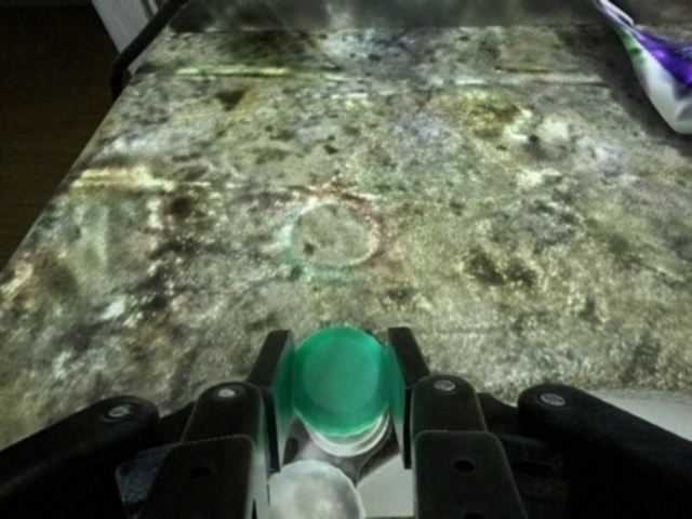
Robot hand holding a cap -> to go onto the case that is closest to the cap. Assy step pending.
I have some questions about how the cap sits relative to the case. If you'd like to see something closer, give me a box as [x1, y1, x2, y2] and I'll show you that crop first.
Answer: [260, 270, 480, 490]
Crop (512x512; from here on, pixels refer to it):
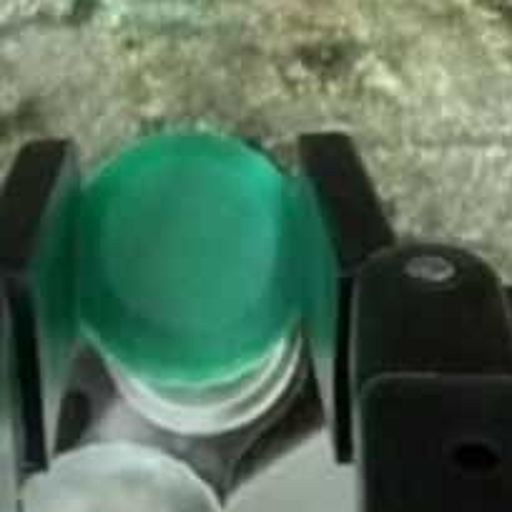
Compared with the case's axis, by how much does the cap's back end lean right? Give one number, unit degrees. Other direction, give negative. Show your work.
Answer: Lower end at (187, 260)
10 mm back along its center line: (187, 238)
If it were straight, that would be at (179, 233)
The difference has a component of 6.1 px right
At about 8.16 px/mm, that's 6.1 / 8.16 = 0.7 mm
Its back end leans asin(0.7 / 10) = 4° that way, so its lower end points left
Final answer: 4
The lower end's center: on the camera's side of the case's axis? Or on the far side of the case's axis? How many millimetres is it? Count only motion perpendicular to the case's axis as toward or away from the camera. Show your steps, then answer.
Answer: Lower end at (187, 260), case at (198, 313)
Gap along the axis ≈ 4.1 mm
Pushed straight on, it lands at (189, 270)
Its miss has a component of 43.5 px away from the camera
Scale that way ≈ 7.51 px/mm
Offset = 43.5 / 7.51 = 5.8 mm
Final answer: far side, 5.8 mm
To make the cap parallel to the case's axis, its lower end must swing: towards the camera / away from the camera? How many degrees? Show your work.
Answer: Lower end at (187, 260)
10 mm back along its center line: (187, 238)
If it were straight, that would be at (179, 233)
The difference has a component of 7.1 px towards the camera
At about 7.87 px/mm, that's 7.1 / 7.87 = 0.9 mm
Its back end leans asin(0.9 / 10) = 5° that way, so its lower end points away from the camera
Final answer: towards, 5°
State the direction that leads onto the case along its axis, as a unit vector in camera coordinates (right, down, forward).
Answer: [0.08, 0.56, 0.82]
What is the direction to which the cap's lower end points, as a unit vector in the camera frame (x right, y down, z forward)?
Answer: [-0.02, 0.51, 0.86]
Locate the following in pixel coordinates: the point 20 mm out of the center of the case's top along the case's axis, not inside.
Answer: (184, 263)
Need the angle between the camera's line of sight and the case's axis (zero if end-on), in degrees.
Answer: 16°
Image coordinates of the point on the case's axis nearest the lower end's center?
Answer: (195, 304)
